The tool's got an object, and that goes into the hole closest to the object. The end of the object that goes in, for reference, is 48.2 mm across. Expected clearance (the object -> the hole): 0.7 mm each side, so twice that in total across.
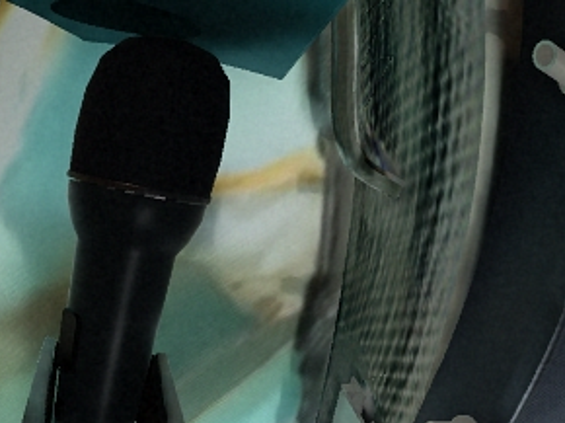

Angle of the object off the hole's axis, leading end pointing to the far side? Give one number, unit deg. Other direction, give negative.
5
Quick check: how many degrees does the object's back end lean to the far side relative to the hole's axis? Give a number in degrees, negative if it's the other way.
-5
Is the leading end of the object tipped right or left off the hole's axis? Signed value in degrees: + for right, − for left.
0
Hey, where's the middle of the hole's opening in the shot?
(125, 18)
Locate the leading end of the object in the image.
(172, 43)
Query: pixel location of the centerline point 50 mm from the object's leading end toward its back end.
(140, 182)
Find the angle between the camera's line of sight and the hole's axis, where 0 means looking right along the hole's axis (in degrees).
77°
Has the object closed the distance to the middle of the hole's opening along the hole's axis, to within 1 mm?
No
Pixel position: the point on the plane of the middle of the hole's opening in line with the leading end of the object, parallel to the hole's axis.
(176, 28)
